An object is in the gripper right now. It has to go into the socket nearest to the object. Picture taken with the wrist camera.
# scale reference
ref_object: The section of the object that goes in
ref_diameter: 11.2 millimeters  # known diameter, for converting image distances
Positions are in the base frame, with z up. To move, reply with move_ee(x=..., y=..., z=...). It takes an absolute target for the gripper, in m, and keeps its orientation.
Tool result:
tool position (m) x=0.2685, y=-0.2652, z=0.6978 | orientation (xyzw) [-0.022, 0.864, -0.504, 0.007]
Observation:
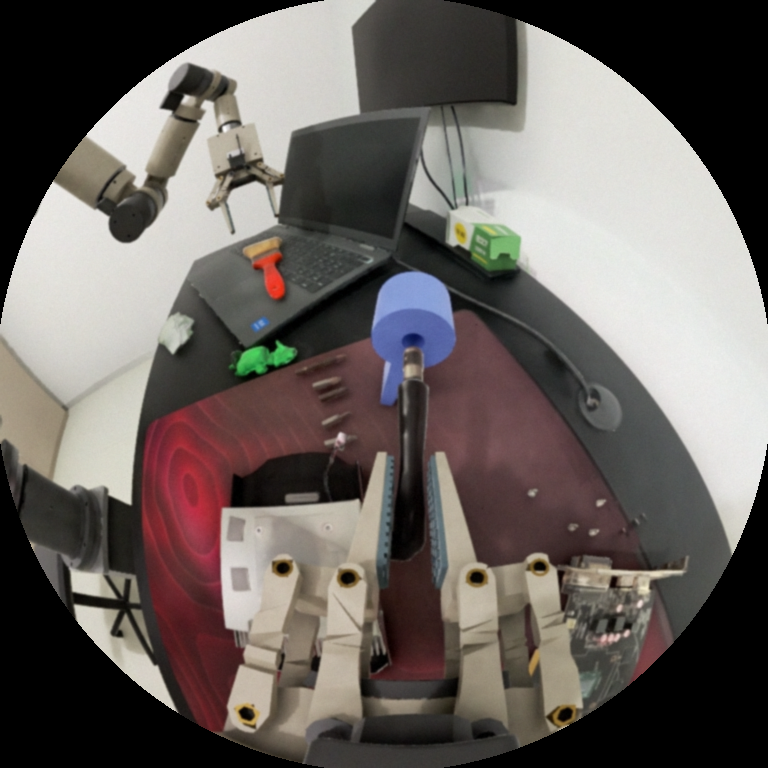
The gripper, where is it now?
x=0.2685, y=-0.2652, z=0.6978

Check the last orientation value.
[-0.022, 0.864, -0.504, 0.007]
